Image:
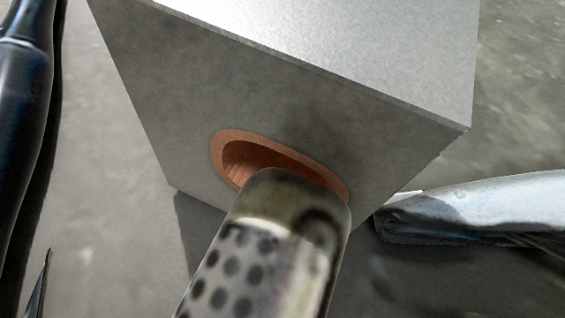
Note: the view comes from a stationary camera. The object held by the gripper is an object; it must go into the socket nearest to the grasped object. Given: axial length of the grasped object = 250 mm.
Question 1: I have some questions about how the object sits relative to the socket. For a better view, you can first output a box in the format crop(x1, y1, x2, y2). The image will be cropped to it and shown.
crop(160, 38, 440, 318)
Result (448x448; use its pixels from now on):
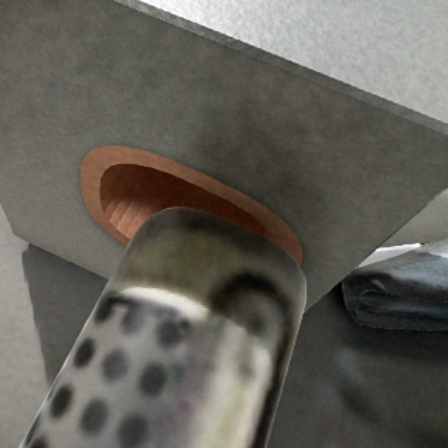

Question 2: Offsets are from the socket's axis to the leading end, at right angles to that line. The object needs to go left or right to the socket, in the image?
Left

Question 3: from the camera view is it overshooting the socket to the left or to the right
to the right
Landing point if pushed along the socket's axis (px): [228, 243]
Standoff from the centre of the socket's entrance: 2 mm
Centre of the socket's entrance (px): [183, 230]
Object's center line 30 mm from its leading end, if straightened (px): [159, 405]
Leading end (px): [225, 251]

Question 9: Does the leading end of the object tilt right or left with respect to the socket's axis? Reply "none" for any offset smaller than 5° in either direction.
none

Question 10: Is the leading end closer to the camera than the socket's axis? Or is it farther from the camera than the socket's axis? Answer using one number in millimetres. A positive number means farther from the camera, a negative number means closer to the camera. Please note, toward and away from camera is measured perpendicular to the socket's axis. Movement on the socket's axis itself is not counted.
-3

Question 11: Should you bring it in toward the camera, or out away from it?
Out away from it
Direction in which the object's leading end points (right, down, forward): [0.38, -0.76, 0.52]
